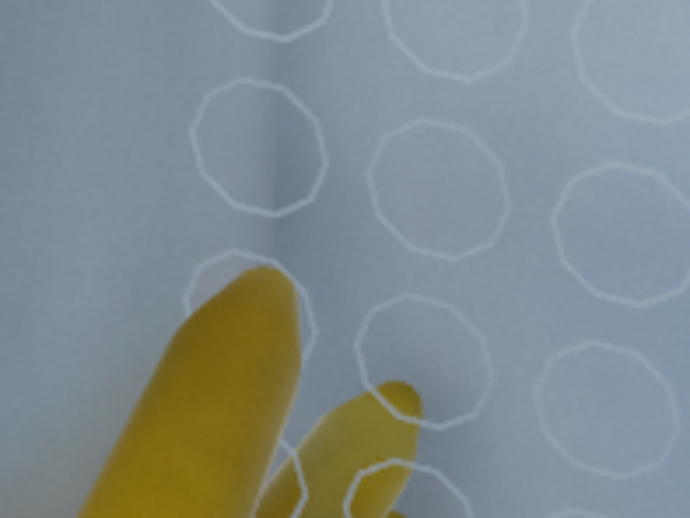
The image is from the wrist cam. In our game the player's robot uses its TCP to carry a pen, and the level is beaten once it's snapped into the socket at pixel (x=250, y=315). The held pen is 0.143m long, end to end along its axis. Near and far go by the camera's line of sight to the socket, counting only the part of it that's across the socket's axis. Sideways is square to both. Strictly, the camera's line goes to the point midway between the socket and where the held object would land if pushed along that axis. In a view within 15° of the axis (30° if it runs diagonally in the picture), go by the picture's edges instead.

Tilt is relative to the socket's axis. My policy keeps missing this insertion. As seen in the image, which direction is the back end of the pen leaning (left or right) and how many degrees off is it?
Right, 10 degrees

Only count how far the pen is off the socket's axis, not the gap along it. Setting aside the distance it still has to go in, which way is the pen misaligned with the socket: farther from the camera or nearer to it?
Nearer

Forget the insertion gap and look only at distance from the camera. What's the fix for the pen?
Move it away from the camera.
